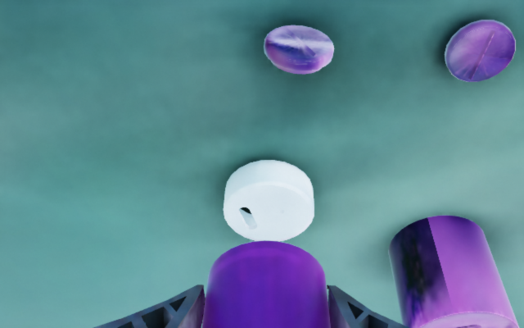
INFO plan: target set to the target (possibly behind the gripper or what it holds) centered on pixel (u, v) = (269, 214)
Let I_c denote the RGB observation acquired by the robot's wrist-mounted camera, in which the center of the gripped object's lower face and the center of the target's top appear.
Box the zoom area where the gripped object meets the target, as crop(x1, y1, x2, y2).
crop(140, 68, 400, 328)
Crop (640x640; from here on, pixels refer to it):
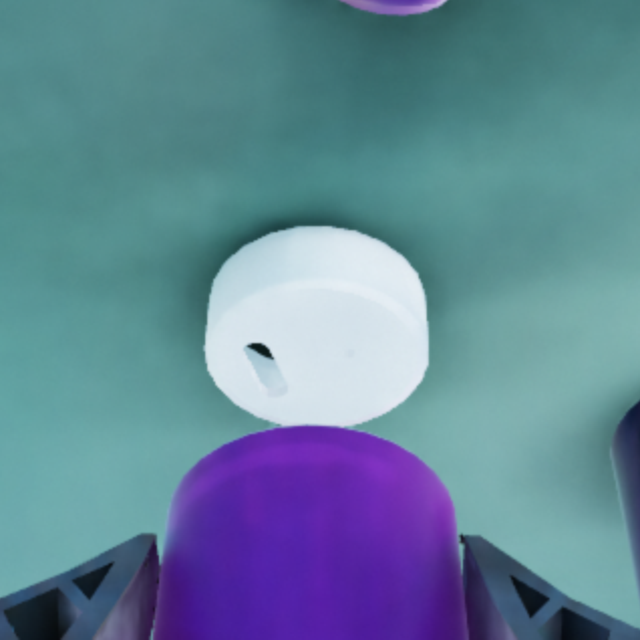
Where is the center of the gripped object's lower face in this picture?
[311, 524]
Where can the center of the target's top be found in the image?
[317, 360]
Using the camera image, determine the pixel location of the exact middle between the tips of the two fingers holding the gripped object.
[312, 619]
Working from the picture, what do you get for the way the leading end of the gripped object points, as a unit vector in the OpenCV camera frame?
[0.01, -0.61, 0.79]
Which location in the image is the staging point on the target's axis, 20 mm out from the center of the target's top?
[315, 524]
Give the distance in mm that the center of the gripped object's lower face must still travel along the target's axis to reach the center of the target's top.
17.1 mm
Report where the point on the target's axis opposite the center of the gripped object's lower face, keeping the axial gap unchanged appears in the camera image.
[316, 498]
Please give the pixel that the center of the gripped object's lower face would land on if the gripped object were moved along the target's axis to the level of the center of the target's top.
[312, 386]
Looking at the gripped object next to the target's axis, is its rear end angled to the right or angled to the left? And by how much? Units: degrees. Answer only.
0°
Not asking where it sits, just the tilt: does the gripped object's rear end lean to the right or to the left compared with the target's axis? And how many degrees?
0°
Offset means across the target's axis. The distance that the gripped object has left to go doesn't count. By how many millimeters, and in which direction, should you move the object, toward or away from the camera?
4.1 mm toward the camera
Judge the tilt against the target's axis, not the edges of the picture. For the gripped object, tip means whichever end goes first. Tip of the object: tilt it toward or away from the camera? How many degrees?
Toward, 5°
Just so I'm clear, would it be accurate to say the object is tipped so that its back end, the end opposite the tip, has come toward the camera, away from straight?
Yes
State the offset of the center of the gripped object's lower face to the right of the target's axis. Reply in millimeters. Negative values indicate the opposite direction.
-0.4
